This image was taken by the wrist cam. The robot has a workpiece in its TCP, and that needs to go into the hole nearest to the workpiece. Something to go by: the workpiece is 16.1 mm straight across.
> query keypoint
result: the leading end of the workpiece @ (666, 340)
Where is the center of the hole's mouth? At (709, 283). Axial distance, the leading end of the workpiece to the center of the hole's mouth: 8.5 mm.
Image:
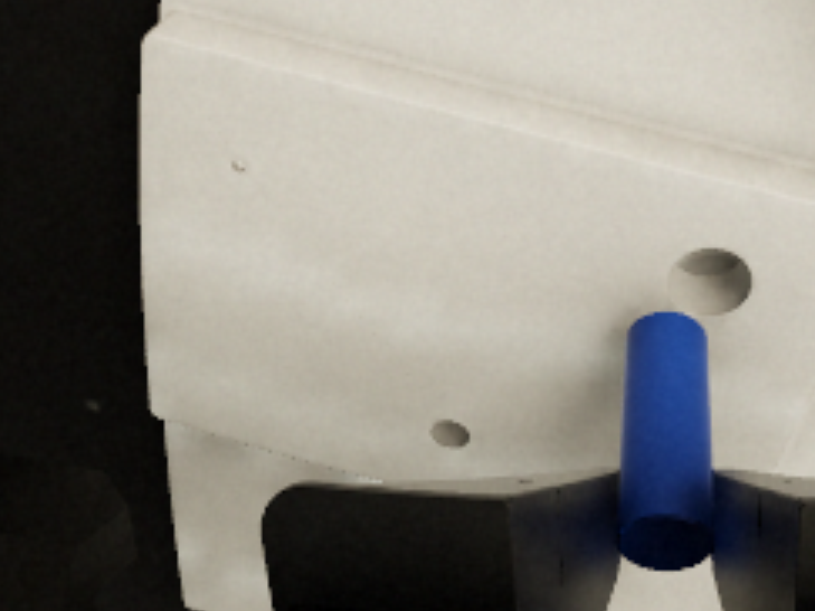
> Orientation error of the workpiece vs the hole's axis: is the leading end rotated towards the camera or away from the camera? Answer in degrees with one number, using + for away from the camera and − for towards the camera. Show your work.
Leading end at (666, 340)
30 mm back along its center line: (666, 457)
If it were straight, that would be at (666, 451)
The difference has a component of 5.9 px away from the camera
At about 3.91 px/mm, that's 5.9 / 3.91 = 1.5 mm
Its back end leans asin(1.5 / 30) = 3° that way, so its leading end points towards the camera
So: -3
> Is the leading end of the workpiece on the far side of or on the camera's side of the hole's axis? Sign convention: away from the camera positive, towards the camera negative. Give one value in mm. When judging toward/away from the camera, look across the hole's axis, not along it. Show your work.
Leading end at (666, 340), hole at (709, 283)
Gap along the axis ≈ 8.5 mm
Pushed straight in, it lands at (666, 313)
Its miss has a component of 28.3 px away from the camera
Scale that way ≈ 3.93 px/mm
Offset = 28.3 / 3.93 = 7.2 mm
So: 7.2
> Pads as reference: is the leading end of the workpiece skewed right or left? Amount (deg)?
left, 1°
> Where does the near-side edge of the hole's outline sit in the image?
(709, 248)
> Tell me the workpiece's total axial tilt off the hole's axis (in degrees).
3°
